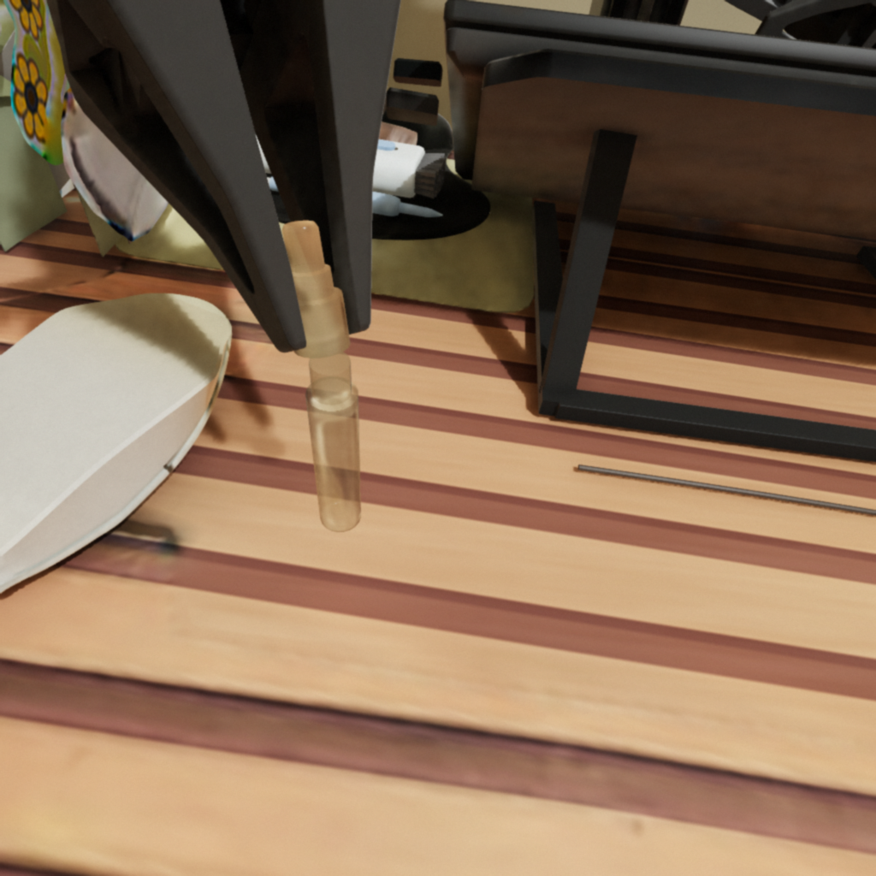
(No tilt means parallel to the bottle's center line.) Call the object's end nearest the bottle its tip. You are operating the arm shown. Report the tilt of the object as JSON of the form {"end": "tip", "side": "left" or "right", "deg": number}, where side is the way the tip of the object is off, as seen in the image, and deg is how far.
{"end": "tip", "side": "right", "deg": 6}

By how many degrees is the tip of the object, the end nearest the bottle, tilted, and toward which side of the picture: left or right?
6° to the right

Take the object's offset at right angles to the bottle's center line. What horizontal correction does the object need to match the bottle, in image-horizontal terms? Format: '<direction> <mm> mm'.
right 1.6 mm

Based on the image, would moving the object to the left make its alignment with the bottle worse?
Yes

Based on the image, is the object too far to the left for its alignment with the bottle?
Yes

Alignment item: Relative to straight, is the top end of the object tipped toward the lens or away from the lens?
The top end is tipped 15° away from the lens.

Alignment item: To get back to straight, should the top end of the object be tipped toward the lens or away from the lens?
The top end should be tipped 15° toward the lens.

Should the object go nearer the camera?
Yes

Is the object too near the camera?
No
